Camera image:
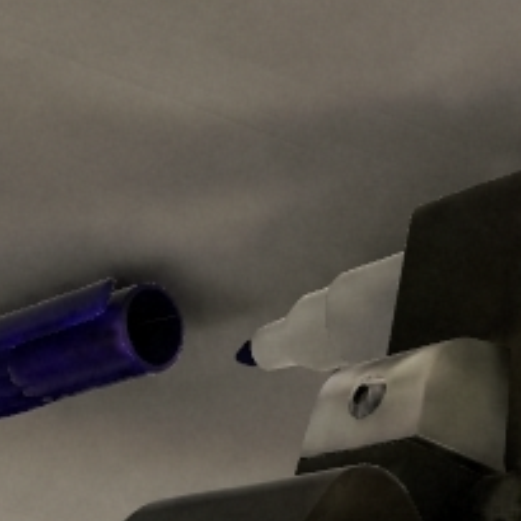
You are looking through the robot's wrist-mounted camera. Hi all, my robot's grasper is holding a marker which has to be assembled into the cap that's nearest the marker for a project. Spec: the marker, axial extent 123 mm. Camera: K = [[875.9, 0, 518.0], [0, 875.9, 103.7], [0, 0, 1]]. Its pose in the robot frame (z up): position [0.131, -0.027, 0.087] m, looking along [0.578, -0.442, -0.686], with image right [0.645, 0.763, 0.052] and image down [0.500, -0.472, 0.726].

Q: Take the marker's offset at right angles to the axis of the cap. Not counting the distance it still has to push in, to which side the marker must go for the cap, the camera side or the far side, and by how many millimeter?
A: To the camera side, 3.3 mm.
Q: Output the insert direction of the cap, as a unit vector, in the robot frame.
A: [-0.30, -0.95, 0.00]
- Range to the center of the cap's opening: 16.8 cm
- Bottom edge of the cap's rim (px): [162, 364]
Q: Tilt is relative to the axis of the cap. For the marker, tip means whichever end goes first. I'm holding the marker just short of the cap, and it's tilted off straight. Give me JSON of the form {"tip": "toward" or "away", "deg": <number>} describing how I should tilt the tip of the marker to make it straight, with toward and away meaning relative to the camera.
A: {"tip": "toward", "deg": 13.9}
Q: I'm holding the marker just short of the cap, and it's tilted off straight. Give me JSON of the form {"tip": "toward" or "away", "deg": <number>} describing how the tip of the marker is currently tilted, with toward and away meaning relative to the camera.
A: {"tip": "away", "deg": 13.9}
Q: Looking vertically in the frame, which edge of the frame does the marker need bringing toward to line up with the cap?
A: The top edge
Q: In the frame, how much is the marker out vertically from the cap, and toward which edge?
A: 9.0 mm, toward the bottom edge
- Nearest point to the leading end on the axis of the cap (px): [214, 308]
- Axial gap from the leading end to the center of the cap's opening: 12.5 mm
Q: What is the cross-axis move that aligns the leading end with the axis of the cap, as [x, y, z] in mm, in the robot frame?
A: [-7.5, 2.3, -5.4]
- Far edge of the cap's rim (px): [179, 320]
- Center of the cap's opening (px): [154, 326]
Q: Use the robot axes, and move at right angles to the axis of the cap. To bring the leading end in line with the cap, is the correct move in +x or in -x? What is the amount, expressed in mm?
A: -x, 7.5 mm
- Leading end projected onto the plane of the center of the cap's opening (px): [177, 374]
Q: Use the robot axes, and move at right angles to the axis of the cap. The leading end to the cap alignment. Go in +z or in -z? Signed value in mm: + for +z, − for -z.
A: -5.4
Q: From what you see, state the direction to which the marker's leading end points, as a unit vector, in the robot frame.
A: [-0.08, -0.99, -0.11]
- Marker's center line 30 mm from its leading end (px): [367, 316]
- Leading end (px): [238, 357]
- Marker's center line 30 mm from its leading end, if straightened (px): [393, 314]
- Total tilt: 14.1°
